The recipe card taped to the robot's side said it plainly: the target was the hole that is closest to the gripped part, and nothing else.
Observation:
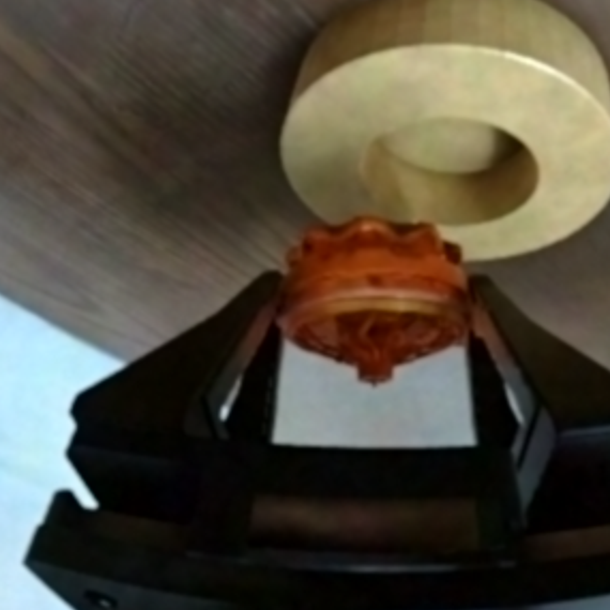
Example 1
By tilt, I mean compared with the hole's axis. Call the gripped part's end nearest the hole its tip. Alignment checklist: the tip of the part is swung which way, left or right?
left
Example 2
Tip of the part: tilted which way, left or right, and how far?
8° to the left
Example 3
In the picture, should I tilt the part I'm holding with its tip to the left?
No
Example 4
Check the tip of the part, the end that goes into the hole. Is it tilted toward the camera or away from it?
Toward the camera
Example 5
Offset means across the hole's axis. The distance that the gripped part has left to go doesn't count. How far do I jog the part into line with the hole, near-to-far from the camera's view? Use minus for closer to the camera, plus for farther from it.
-6 mm
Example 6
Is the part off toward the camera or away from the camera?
away from the camera
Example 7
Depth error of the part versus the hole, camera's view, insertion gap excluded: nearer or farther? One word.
farther
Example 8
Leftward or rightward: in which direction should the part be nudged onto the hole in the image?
Rightward
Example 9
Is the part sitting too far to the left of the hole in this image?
Yes
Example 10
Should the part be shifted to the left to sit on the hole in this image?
No
